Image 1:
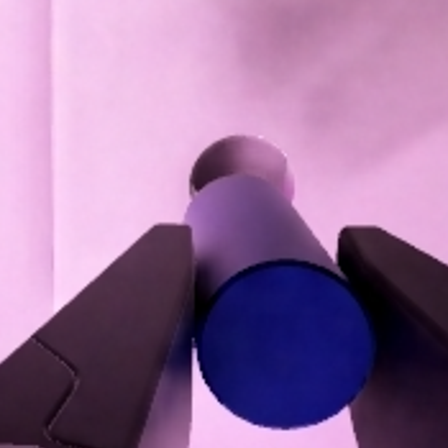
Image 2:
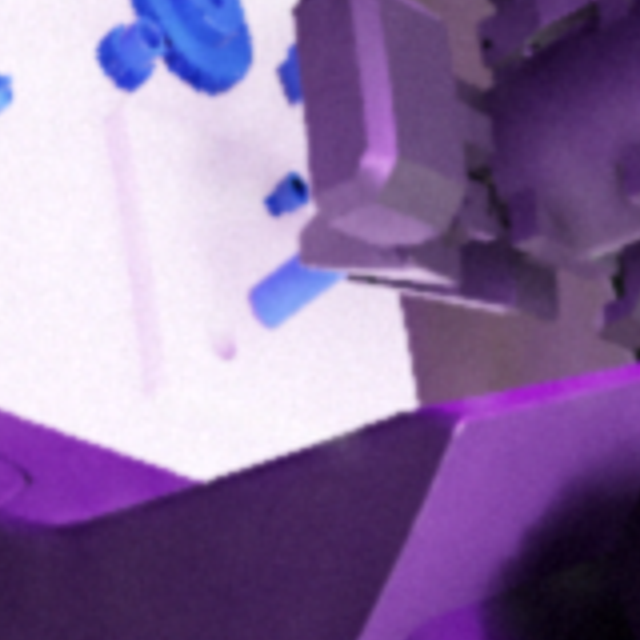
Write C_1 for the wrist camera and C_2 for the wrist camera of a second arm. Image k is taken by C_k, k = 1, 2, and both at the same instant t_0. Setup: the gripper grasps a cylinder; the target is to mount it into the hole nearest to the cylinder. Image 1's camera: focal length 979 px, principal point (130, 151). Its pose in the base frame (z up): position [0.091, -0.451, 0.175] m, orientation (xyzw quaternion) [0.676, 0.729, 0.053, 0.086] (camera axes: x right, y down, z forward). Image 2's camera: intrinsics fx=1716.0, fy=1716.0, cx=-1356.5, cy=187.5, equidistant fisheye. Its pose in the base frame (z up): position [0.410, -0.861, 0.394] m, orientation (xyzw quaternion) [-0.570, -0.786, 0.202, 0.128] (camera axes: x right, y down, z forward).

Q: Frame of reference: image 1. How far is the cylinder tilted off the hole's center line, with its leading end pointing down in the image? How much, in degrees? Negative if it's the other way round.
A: 3.3
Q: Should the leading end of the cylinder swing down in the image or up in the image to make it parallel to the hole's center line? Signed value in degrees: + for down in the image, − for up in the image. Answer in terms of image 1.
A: -3.3
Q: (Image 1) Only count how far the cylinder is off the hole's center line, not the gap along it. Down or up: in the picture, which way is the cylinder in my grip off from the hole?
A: down
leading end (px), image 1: (239, 230)
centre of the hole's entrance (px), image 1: (242, 186)
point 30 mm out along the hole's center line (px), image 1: (255, 238)
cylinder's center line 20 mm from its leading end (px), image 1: (252, 267)
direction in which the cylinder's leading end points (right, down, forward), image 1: [0.04, -0.14, 0.99]
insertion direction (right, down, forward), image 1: [0.05, -0.19, 0.98]
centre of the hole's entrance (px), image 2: (221, 335)
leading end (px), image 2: (263, 308)
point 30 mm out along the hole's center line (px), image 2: (280, 296)
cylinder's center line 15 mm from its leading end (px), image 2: (293, 285)
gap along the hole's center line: 22.5 mm
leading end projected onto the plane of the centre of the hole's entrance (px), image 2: (218, 338)
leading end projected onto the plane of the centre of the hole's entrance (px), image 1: (231, 192)
